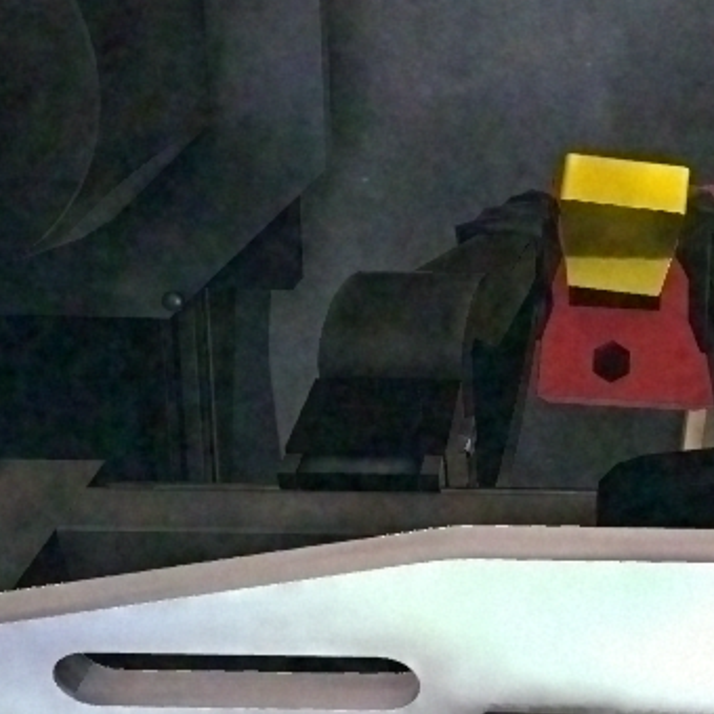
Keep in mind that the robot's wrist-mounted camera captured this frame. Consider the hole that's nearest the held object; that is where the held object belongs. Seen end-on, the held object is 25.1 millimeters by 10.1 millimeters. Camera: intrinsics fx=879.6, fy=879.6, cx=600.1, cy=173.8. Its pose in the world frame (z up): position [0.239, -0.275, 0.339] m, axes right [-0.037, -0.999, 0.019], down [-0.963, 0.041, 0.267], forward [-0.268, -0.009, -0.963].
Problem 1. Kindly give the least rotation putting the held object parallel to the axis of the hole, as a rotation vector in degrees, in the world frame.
[-1, -4, 0]
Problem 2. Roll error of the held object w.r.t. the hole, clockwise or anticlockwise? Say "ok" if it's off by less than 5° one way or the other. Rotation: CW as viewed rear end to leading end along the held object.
ok
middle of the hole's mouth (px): x=615, y=287
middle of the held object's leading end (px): x=615, y=273
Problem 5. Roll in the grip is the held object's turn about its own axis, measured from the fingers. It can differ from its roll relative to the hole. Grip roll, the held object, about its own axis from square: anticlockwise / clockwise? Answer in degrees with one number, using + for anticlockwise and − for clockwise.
-5
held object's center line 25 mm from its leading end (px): x=617, y=249
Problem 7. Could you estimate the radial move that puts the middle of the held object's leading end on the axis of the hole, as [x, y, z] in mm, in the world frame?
[0.2, -0.2, -0.1]
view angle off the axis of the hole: 9°
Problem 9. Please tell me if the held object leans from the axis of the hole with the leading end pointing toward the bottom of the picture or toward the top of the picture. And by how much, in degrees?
4° down
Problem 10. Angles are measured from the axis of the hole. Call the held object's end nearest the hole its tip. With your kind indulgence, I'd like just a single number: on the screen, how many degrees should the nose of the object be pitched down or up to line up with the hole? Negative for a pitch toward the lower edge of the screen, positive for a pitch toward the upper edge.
+4°
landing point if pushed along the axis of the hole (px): x=614, y=288
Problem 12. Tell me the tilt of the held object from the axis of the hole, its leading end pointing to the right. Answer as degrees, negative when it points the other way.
-1
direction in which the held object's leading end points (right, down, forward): [-0.01, 0.34, 0.94]
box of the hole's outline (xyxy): [567, 263, 661, 310]
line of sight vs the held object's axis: 14°
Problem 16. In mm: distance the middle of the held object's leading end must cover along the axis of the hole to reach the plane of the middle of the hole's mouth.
Can't tell exactly when looking along the axis: roughly 17 to 44 mm. A look from the side would settle it.
